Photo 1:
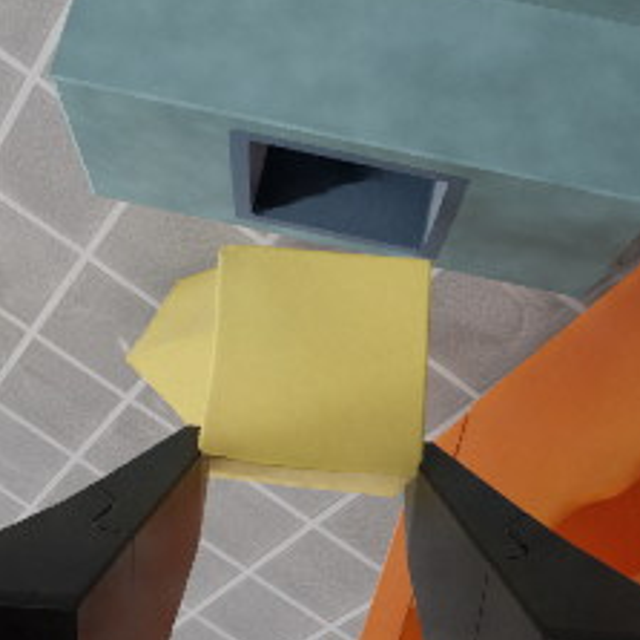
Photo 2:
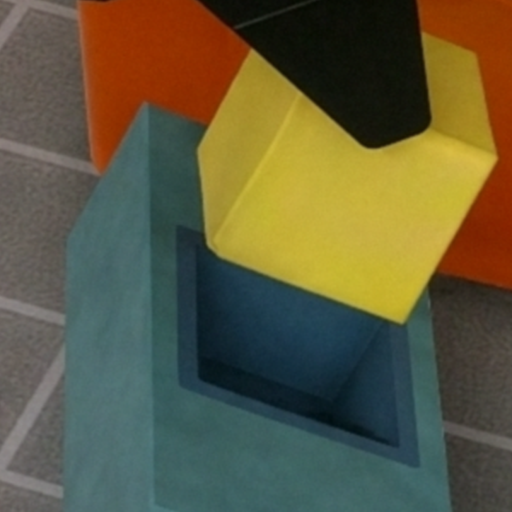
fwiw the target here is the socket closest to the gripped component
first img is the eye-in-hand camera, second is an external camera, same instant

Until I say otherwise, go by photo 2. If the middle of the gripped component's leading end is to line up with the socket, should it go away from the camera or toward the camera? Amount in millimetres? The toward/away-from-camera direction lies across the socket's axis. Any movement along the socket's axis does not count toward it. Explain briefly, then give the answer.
Photo 2: leading end at (297, 238), socket at (295, 345)
Photo 1: leading end at (319, 282), socket at (341, 199)
Let g be the gap along the axis, d the offset away from photo 2's camera, and s the offset to the right in photo 2
s ≈ -8.7 mm
In photo 2 it looks 14.7 mm out along the axis: 0.84 g + 0.55 d = 14.7
In photo 1 it looks -0.8 mm across the axis (right is positive): 0.94 d - 0.33 s = -0.8
Solving: g = 20.1 mm, d = -3.9 mm
=> Away, 3.9 mm
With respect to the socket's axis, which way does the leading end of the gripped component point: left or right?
Right
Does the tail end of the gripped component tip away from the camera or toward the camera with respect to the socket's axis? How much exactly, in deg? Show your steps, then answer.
If it were straight, the gripped component would be seen about 58° from end-on
It's seen about 66° from end-on
Its tail end leans 66 - 58 = 8° away from the camera, so its leading end points toward the camera
=> Away, 8 deg
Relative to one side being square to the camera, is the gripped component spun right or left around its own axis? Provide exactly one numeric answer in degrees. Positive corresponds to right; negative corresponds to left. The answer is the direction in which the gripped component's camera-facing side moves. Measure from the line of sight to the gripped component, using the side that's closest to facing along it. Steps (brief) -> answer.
Across its leading end, its midline runs from (199, 201) to (394, 274)
Square to the camera, that would run from (202, 187) to (392, 288)
So it's rolled about 17° right
=> 17
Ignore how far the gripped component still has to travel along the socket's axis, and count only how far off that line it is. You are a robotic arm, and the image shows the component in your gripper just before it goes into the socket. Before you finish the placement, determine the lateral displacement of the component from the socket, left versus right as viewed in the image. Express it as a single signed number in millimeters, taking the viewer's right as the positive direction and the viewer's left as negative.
-8.7 mm
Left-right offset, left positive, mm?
8.7 mm
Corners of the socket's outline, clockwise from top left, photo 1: (247, 139), (449, 182), (422, 250), (250, 214)
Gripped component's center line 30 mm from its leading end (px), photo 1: (308, 452)
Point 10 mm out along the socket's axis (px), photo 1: (331, 247)
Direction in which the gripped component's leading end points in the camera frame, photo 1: [0.06, -0.94, 0.35]
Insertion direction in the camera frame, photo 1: [0.20, -0.92, 0.34]
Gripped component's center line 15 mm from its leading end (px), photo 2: (338, 161)
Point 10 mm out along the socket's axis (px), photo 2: (323, 300)
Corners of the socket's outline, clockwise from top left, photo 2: (193, 242), (388, 312), (400, 451), (197, 380)
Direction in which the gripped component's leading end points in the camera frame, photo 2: [-0.44, 0.81, 0.40]
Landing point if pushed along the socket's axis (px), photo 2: (243, 328)
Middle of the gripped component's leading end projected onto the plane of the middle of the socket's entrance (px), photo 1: (341, 179)
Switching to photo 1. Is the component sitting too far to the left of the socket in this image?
Yes
